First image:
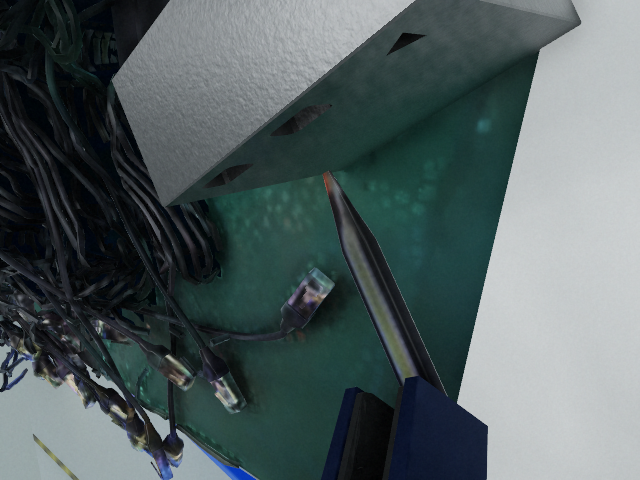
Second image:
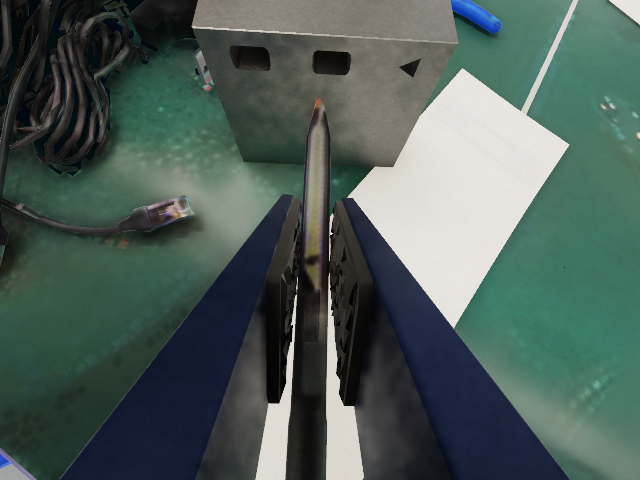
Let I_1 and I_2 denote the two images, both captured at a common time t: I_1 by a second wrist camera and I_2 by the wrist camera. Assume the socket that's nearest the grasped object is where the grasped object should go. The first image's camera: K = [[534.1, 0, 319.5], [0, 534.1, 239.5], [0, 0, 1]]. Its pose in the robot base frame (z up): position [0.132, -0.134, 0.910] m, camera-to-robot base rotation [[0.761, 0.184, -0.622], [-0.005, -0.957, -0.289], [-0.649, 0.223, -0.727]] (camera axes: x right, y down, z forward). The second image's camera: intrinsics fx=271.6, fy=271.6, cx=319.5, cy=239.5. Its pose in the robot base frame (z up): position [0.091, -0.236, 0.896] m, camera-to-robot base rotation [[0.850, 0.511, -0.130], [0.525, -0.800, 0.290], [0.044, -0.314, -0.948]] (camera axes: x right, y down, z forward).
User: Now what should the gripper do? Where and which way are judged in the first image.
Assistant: Move the grasped object 7 mm towards the camera. Then slide it straight in.
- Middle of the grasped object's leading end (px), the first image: (326, 172)
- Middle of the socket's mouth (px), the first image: (300, 120)
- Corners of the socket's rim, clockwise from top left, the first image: (266, 137), (307, 105), (336, 103), (295, 133)
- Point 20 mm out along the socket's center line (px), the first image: (333, 196)
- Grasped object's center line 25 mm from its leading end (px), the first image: (366, 262)
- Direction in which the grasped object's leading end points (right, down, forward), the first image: [-0.40, -0.91, 0.04]
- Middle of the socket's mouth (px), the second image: (331, 63)
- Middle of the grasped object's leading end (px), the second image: (320, 99)
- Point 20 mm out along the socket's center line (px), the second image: (330, 101)
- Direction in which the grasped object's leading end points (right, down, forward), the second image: [0.03, -0.96, 0.29]
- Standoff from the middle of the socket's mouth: 13 mm
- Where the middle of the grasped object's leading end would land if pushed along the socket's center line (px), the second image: (320, 76)
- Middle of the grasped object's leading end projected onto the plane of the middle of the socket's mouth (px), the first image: (306, 126)

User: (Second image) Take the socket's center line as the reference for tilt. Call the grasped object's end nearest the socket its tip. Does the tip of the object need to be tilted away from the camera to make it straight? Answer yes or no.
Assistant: yes

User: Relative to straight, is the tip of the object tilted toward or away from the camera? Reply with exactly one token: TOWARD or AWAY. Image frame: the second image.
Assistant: TOWARD
